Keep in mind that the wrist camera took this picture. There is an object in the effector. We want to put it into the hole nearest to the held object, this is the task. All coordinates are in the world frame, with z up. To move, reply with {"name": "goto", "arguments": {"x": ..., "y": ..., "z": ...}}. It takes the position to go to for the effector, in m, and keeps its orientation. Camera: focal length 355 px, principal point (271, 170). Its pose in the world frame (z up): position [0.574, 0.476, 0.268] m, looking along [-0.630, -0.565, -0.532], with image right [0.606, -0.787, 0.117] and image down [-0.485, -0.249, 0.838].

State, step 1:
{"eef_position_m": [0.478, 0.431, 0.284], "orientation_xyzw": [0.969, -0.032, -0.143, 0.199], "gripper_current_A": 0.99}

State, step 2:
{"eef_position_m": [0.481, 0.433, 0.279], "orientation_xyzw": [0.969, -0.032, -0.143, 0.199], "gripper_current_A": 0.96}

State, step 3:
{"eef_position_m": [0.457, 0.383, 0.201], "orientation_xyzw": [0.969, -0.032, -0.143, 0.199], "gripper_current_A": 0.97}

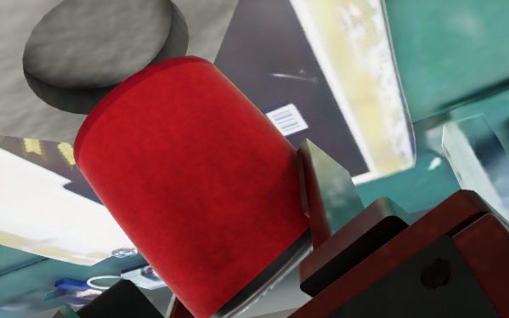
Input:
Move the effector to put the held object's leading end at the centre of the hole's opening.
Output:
{"name": "goto", "arguments": {"x": 0.452, "y": 0.401, "z": 0.167}}
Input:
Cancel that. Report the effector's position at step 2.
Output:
[0.481, 0.433, 0.279]
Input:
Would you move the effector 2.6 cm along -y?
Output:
{"name": "goto", "arguments": {"x": 0.457, "y": 0.357, "z": 0.201}}
